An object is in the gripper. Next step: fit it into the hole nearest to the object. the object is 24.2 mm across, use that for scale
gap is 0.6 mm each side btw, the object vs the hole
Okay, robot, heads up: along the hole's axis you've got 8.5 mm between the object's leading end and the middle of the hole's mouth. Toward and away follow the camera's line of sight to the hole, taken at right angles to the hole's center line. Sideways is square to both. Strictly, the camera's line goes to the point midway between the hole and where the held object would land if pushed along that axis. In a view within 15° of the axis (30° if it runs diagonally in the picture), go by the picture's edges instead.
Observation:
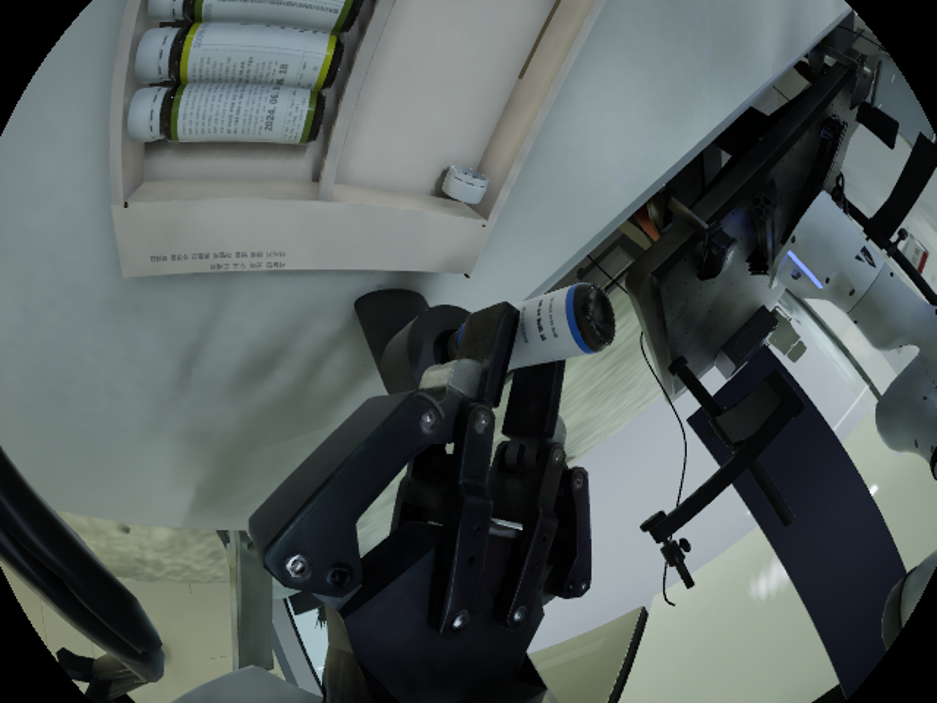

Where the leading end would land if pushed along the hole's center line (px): x=453, y=355
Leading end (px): x=463, y=350
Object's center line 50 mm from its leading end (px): x=553, y=326
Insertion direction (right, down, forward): [-0.54, 0.28, 0.80]

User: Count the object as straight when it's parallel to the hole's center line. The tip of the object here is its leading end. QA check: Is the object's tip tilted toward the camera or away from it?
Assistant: The tip is tilted 5° toward the camera.

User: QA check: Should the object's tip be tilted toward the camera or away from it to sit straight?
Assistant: The tip should be tilted 5° away from the camera.
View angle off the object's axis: 42°
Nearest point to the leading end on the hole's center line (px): x=466, y=349
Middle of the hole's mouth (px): x=456, y=354
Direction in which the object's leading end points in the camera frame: [-0.66, 0.17, 0.73]

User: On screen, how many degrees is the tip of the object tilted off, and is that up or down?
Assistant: 9°, up

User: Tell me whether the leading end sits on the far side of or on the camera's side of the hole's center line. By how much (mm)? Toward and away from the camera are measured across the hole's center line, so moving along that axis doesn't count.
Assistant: Camera's side, 1.9 mm

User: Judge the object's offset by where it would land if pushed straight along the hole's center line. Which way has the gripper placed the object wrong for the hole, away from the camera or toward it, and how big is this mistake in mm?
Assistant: Toward the camera, 1.9 mm.
